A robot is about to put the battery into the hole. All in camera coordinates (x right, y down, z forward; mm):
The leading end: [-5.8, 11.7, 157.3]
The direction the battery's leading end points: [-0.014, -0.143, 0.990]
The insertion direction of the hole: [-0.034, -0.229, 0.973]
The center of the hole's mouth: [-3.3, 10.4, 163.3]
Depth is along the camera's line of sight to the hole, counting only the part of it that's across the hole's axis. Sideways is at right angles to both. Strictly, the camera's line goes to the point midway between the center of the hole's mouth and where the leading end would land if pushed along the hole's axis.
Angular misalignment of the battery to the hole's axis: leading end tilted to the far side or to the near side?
far side

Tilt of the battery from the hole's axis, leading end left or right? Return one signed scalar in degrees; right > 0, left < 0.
1

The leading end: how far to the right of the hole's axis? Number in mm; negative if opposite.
-2.7
